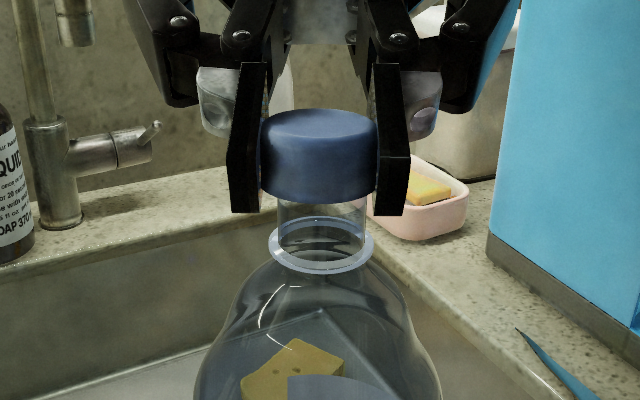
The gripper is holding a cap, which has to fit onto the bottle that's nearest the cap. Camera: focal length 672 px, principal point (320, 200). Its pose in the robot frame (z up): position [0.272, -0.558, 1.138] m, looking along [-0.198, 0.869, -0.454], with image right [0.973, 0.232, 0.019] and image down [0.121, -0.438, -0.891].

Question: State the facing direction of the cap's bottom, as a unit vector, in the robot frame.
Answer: [0.02, -0.07, -1.00]
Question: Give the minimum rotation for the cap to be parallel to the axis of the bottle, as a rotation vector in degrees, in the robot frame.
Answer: [4, 1, 0]
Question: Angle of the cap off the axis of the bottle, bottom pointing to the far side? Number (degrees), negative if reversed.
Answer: -4
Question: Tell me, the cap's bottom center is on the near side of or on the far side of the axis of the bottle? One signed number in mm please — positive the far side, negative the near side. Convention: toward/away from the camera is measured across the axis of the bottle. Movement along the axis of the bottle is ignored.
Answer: -3.1
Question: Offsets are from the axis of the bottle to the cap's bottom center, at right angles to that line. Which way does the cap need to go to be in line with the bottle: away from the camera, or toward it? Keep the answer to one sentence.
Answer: It needs to go away from the camera.
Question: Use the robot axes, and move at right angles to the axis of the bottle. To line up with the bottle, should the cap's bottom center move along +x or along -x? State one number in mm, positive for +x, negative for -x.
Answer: 0.5
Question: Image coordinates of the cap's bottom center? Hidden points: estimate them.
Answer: (318, 180)
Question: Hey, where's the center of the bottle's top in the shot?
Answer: (321, 238)
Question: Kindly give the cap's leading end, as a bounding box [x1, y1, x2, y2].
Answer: [257, 160, 378, 204]
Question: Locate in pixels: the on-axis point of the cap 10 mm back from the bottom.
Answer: (318, 144)
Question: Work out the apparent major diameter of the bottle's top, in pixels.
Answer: 105
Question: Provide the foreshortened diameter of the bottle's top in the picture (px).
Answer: 53
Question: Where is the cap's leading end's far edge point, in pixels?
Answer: (318, 160)
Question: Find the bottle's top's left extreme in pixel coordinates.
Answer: (268, 237)
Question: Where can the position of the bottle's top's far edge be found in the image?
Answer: (321, 213)
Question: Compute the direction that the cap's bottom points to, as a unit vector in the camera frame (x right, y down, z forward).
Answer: [-0.02, 0.92, 0.39]
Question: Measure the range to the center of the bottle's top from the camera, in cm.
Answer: 18.9 cm
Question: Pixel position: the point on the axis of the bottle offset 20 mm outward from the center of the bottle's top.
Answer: (322, 173)
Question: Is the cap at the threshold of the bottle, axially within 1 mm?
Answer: no
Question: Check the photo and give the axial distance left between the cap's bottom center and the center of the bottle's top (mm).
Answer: 19.3
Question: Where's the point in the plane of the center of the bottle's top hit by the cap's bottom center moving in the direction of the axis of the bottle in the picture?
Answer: (316, 244)
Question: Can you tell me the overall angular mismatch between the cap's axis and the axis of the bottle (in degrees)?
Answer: 4
